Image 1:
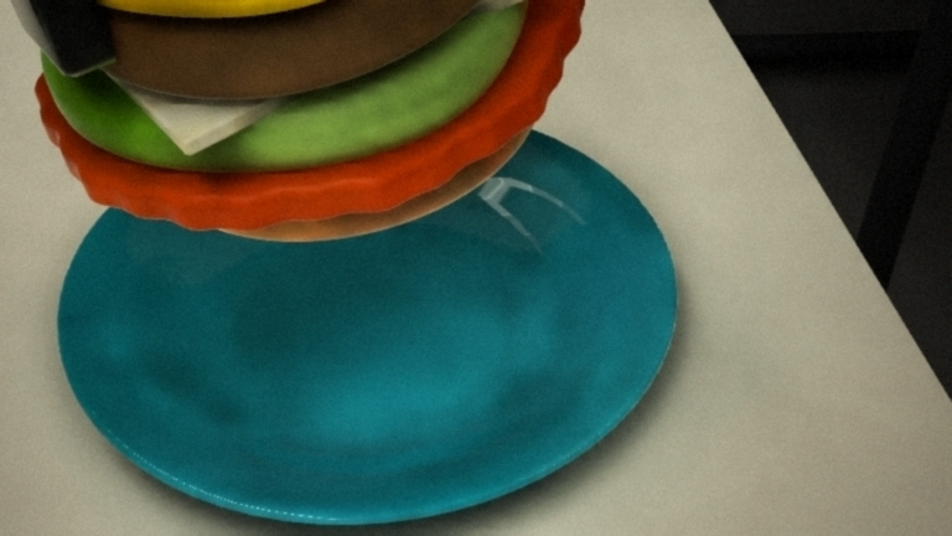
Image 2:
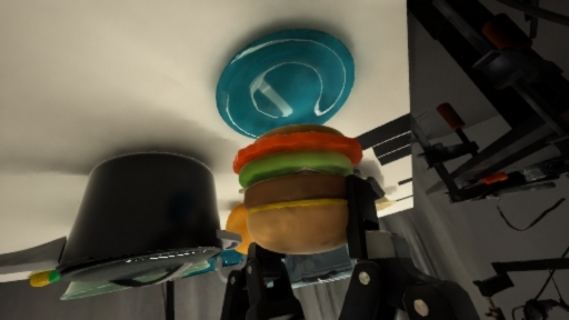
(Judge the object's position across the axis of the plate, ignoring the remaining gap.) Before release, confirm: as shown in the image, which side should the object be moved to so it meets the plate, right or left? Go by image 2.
Right
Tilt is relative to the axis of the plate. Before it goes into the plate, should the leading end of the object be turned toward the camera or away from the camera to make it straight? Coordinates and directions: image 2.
away
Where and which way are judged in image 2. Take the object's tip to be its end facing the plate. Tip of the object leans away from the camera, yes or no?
No
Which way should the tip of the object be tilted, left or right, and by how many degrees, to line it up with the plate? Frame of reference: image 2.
Left, 10 degrees
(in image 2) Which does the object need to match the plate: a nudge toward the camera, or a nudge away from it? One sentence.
It needs a nudge toward the camera.
